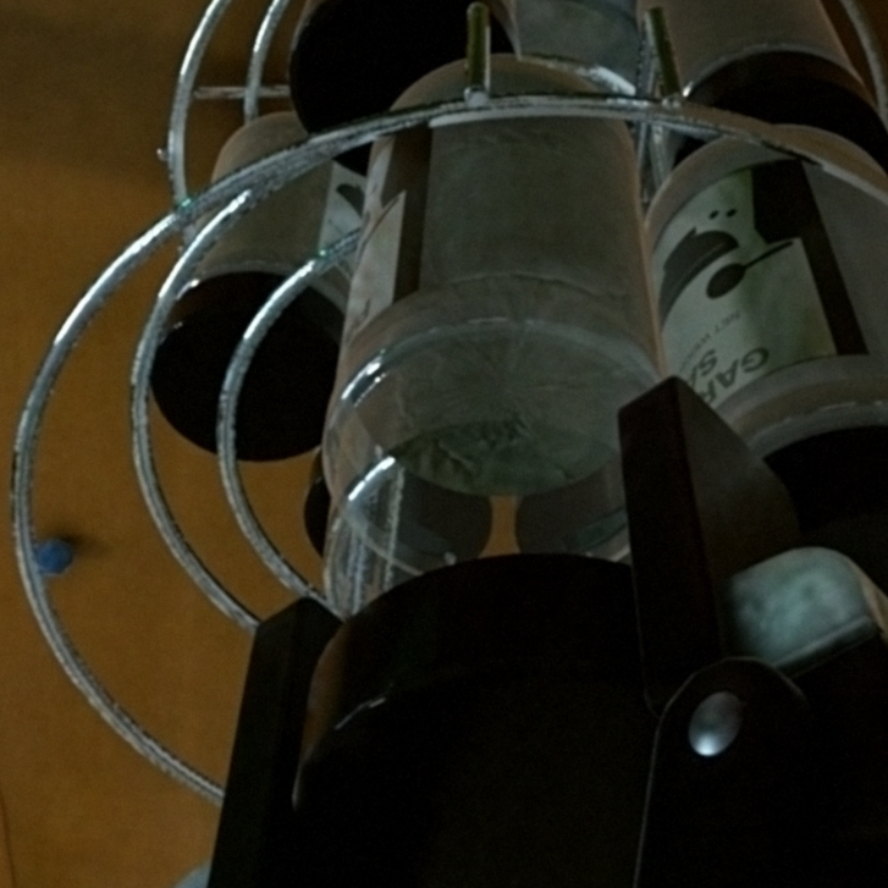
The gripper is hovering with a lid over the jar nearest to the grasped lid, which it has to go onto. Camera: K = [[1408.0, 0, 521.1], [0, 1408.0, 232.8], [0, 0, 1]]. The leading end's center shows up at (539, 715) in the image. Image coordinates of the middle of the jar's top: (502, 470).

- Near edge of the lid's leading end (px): (539, 549)
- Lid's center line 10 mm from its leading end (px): (539, 806)
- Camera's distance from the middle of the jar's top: 17.3 cm
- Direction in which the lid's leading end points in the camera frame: [0.01, -0.54, 0.84]
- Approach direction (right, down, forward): [-0.01, -0.53, 0.85]
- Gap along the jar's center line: 38.2 mm
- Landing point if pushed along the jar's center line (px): (532, 454)
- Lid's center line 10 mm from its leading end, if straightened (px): (541, 805)
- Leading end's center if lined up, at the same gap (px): (502, 733)

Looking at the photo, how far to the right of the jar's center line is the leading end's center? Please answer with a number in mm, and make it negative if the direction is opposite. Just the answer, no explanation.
3.6

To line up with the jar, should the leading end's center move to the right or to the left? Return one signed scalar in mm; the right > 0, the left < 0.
-3.6

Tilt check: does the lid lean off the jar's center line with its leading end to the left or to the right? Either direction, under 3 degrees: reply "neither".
neither

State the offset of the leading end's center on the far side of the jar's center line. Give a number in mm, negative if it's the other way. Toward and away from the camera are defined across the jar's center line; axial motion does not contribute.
-2.5

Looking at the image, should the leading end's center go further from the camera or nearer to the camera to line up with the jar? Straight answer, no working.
Further
